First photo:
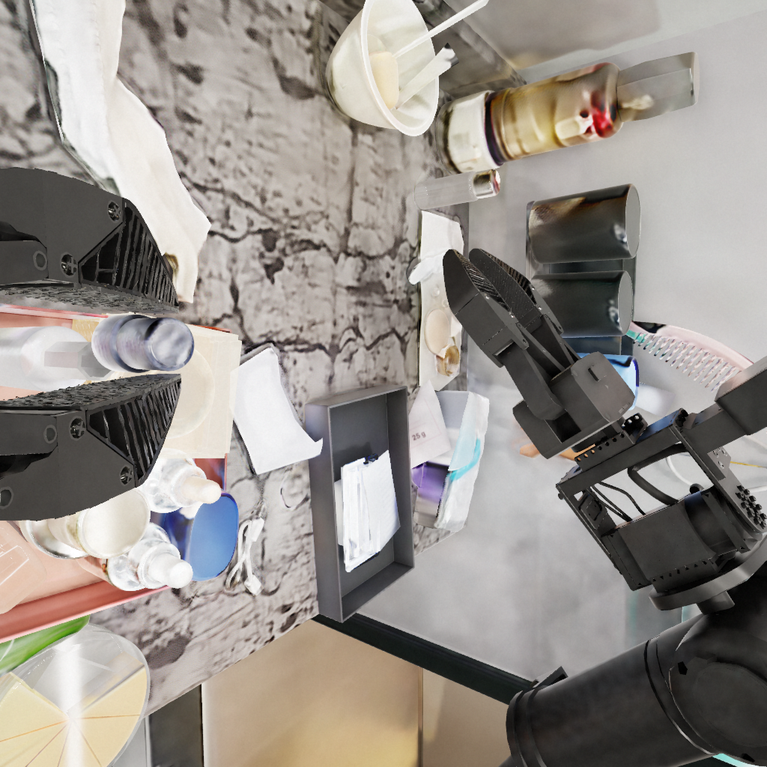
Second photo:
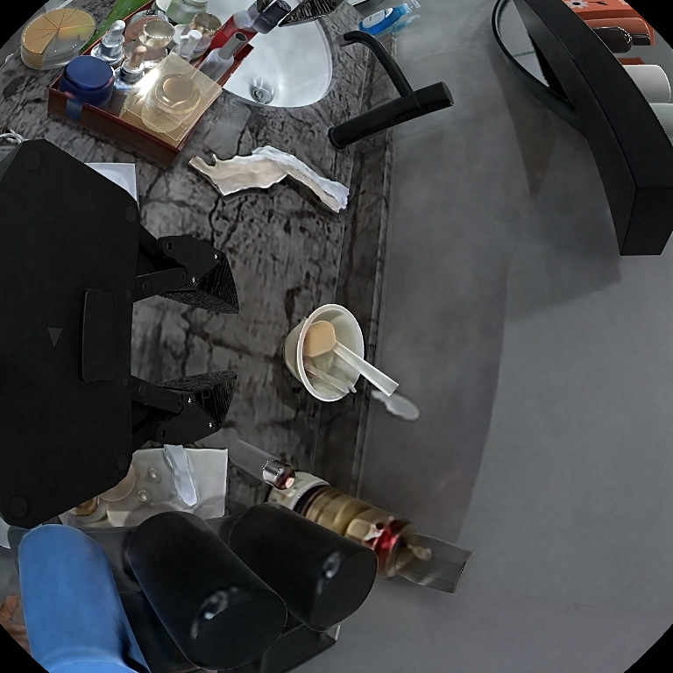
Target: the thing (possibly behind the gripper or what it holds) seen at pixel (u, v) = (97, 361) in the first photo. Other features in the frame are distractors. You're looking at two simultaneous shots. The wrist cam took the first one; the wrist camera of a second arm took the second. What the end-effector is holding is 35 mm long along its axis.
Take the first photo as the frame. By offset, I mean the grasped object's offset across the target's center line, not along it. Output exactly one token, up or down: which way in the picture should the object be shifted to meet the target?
down

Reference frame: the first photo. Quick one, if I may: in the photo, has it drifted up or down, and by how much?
Up, 7.2 mm

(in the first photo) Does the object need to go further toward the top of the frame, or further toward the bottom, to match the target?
Further toward the bottom

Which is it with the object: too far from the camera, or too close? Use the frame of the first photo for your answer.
Too close to the camera, 1.8 mm.

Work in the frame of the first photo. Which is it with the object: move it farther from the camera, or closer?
Move it farther from the camera, 1.8 mm.

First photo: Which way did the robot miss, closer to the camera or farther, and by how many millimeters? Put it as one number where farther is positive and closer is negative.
-1.8 mm
